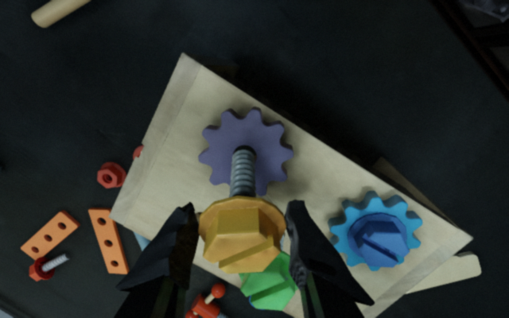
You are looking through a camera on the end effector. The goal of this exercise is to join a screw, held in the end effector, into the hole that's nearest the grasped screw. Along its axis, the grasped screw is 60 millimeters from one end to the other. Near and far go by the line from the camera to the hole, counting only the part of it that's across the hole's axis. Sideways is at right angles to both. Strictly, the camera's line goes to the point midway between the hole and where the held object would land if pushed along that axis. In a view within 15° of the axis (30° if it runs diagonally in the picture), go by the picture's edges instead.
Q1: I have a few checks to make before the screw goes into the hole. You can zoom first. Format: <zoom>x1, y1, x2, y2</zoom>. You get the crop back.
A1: <zoom>180, 120, 280, 220</zoom>
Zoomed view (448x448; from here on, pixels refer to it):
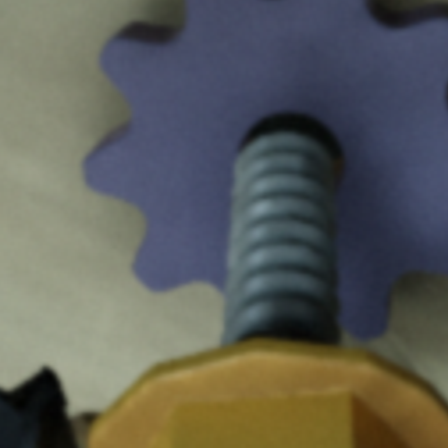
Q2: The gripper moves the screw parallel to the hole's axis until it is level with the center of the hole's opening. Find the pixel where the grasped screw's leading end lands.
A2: [292, 151]
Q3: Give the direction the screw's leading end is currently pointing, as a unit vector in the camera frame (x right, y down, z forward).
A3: [-0.03, -0.60, 0.80]
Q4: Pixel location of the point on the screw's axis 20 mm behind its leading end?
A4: [286, 272]
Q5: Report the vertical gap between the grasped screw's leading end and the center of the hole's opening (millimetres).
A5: 4.0
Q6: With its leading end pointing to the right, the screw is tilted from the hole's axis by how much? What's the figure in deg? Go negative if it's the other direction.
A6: -12
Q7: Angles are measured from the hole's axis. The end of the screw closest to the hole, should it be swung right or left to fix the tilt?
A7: It should be swung right.
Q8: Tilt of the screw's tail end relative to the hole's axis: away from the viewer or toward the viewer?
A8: away
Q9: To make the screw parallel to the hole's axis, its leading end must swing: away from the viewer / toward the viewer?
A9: away
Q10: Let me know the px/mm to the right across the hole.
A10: 8.0
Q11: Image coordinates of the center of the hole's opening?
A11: [290, 163]
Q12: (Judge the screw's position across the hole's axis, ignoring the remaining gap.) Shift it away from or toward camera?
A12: Away
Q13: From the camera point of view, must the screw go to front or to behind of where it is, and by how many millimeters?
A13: To behind, 1.6 mm
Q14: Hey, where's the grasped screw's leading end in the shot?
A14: [288, 162]
